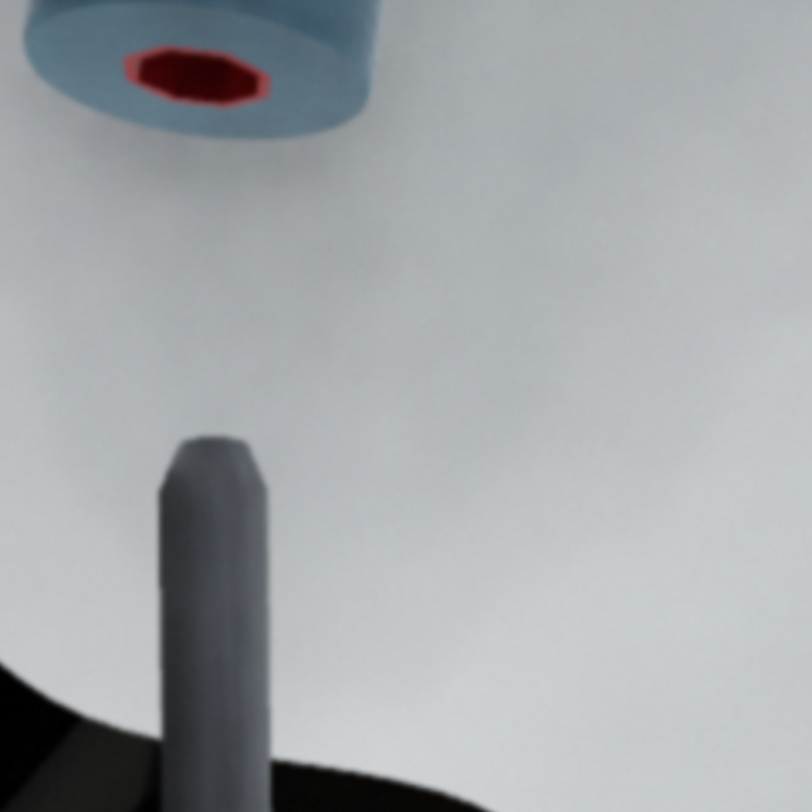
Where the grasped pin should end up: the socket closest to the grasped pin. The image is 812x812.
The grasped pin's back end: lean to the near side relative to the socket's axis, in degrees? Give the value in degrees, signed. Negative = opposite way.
+4.5
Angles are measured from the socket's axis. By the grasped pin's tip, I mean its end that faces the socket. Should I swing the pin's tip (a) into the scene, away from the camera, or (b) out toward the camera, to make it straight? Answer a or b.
b
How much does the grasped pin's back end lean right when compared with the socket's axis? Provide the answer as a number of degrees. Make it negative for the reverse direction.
+7.4
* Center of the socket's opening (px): (197, 78)
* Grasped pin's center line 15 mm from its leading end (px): (215, 646)
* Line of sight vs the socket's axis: 70.3°
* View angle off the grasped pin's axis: 78.1°
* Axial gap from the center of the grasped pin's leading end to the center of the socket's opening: 25.4 mm
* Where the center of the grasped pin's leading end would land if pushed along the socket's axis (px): (256, 86)
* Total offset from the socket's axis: 4.3 mm
